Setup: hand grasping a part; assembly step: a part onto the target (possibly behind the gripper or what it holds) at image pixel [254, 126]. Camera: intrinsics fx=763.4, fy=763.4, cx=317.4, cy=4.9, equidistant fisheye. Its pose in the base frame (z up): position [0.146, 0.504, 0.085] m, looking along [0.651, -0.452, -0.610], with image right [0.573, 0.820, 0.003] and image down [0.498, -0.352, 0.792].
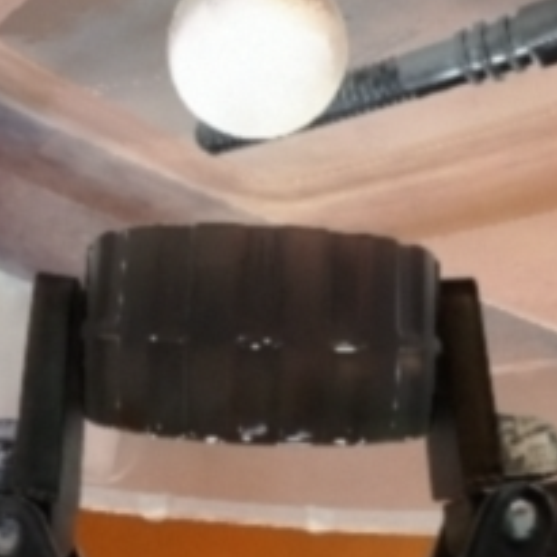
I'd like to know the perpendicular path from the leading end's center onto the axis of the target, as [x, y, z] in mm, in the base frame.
[-2.2, -1.6, 0.0]
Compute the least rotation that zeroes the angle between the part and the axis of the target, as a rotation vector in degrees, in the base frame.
[-6, -6, 0]
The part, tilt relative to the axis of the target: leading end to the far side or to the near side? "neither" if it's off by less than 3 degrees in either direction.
Near side
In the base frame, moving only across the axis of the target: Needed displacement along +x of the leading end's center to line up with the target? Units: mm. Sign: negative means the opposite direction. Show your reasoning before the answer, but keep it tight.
Move right ≈ -2.6 mm, along [0.64, 0.77, 0.00]
Move to the far side ≈ -0.6 mm, along [0.77, -0.64, 0.00]
x: -2.6 × 0.64 + -0.6 × 0.77 = -2.1 mm
Final answer: -2.1
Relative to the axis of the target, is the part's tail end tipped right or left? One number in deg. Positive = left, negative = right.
1
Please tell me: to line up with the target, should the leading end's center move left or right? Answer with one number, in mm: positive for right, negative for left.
-2.6
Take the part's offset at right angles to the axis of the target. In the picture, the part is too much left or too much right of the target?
Too much right
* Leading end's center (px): [263, 257]
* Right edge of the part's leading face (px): [435, 262]
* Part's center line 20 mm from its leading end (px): [259, 370]
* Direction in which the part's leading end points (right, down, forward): [0.02, -0.87, 0.49]
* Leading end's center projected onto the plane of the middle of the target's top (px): [267, 128]
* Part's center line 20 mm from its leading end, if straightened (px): [260, 368]
